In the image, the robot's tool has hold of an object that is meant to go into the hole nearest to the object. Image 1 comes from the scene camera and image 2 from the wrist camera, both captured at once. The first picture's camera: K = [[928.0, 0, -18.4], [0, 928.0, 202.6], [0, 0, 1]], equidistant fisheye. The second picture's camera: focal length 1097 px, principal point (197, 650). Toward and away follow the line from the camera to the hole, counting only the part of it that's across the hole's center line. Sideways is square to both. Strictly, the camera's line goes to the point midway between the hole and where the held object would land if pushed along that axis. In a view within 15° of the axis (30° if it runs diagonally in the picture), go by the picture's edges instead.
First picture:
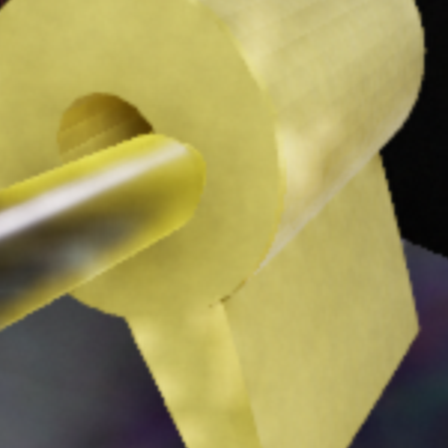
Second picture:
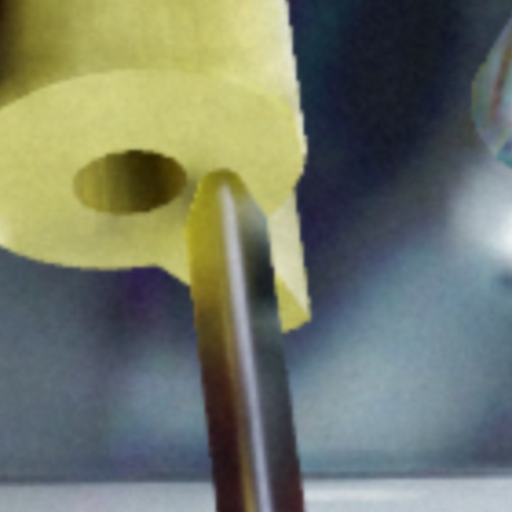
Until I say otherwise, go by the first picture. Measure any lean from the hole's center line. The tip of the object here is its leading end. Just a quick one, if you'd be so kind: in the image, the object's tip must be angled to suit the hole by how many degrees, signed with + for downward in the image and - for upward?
-4°

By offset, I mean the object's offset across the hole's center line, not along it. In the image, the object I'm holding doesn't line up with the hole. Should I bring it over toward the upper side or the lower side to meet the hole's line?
upper

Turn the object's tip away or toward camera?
toward

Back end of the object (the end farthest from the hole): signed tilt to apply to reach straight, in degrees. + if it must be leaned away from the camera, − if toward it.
3°

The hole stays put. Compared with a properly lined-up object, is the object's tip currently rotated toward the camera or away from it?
The tip is rotated 3° away from the camera.

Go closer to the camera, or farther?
Farther.
